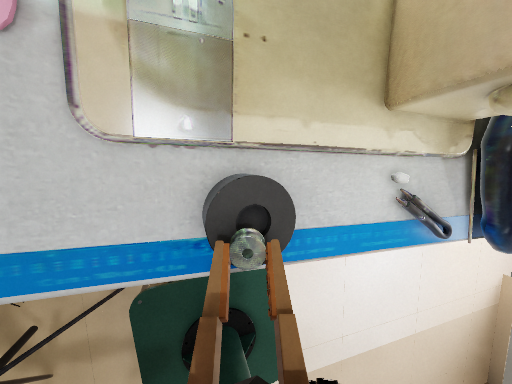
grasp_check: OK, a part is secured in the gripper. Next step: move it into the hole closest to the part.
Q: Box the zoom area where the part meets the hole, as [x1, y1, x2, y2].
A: [180, 190, 300, 310]
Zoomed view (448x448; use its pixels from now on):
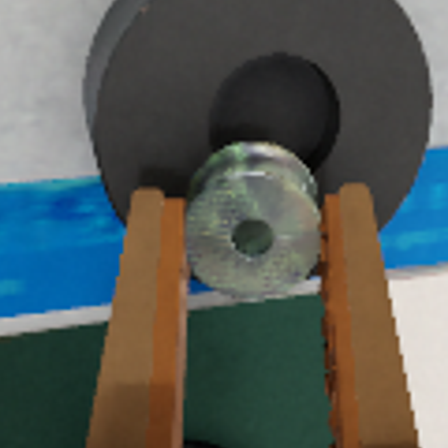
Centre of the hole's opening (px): (275,122)
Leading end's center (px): (252,201)
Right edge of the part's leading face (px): (317,202)
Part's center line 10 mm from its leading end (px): (252,235)
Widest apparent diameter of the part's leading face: 131 px
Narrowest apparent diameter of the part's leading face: 118 px
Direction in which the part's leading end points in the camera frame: [-0.04, -0.25, 0.97]
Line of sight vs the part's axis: 28°
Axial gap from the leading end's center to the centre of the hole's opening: 0.018 m
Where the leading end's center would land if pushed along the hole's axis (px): (226,166)
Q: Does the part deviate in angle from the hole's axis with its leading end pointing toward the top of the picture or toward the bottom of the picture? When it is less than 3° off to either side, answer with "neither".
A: Up
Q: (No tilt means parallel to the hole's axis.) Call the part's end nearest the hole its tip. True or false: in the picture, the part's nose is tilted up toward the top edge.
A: True
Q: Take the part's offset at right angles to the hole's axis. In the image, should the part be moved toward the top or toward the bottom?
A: Top
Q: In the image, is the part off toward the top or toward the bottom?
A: Bottom
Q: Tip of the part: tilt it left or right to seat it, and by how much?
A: Left by 16°
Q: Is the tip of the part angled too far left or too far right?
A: Too far right
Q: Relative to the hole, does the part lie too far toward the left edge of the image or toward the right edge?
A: It lies too far toward the left edge.
